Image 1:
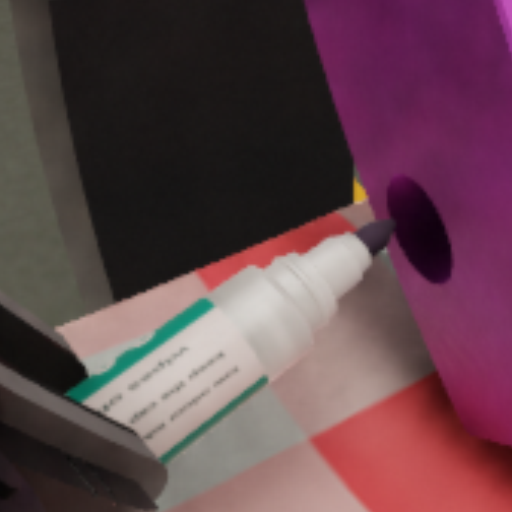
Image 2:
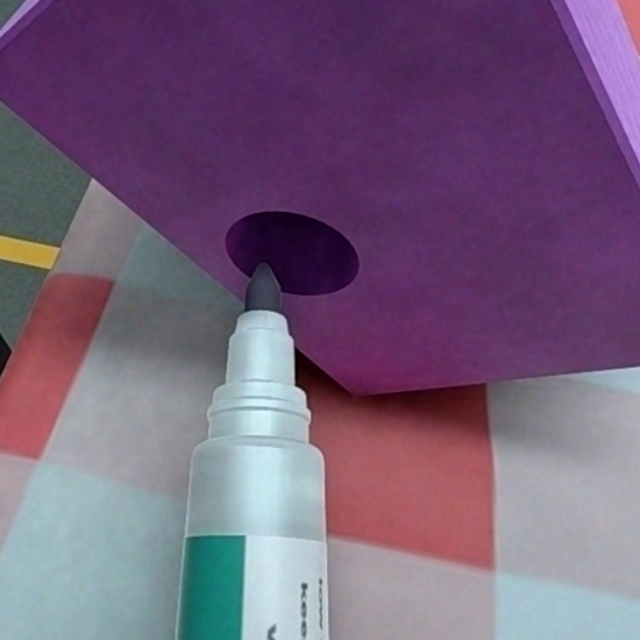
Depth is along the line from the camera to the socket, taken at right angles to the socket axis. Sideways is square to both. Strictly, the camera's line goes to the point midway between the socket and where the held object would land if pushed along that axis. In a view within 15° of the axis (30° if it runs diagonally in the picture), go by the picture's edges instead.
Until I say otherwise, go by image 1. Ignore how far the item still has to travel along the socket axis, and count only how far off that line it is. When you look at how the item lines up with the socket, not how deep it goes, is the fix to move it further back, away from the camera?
No

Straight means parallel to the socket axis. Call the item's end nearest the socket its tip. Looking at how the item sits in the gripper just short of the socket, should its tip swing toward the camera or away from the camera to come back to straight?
Its tip should swing 3° toward the camera.

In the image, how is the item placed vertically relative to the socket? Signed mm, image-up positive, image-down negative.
+2.9 mm

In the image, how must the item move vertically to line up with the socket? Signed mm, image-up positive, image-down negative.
-2.9 mm

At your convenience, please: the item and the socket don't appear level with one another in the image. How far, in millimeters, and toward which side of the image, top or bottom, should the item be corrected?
Toward the bottom, 2.9 mm

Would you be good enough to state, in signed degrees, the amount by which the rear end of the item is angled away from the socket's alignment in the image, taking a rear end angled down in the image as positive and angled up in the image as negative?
+13°

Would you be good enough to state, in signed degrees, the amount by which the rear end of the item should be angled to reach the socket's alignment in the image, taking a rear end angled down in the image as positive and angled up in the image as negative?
-13°
